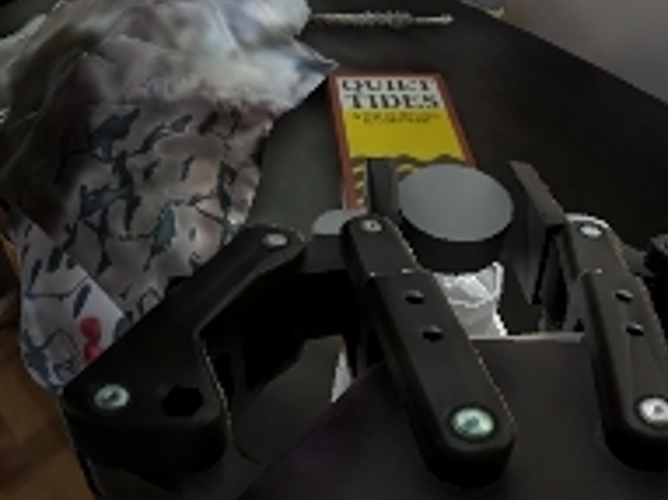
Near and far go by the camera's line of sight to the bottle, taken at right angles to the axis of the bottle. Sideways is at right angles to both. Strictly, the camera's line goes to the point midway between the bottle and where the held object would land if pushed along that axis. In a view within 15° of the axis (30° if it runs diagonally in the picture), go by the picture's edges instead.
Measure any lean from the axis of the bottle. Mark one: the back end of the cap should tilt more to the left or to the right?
right
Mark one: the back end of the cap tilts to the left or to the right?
left
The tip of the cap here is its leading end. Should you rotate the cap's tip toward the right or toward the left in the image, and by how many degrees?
Toward the left, 5°
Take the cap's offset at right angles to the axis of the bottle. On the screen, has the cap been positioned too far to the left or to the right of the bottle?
It has been positioned too far to the left.
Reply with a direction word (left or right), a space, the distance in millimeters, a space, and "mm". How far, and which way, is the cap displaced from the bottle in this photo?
left 6.9 mm
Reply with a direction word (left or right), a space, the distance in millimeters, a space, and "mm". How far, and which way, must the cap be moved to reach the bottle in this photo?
right 6.9 mm
